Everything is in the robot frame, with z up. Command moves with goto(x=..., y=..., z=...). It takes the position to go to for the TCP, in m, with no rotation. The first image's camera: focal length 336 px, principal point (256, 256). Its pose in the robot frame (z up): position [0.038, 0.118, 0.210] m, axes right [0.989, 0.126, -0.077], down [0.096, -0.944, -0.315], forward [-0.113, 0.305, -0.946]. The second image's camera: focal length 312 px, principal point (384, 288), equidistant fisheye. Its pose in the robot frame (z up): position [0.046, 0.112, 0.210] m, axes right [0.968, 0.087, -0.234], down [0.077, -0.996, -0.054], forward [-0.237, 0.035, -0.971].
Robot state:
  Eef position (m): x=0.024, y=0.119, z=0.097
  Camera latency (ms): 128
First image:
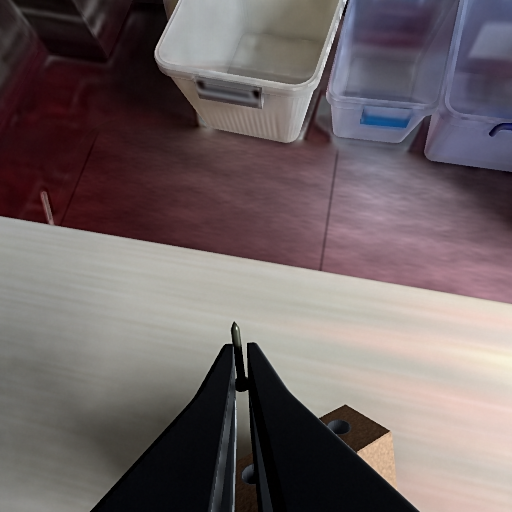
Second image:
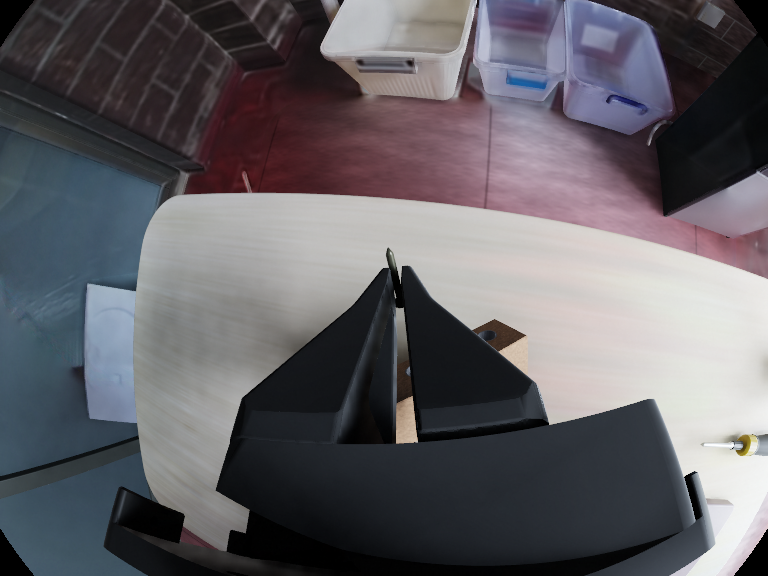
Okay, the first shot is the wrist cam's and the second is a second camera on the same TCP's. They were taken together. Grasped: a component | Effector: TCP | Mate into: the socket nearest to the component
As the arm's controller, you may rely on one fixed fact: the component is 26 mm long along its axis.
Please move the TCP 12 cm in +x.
goto(x=0.144, y=0.119, z=0.097)
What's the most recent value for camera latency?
128 ms
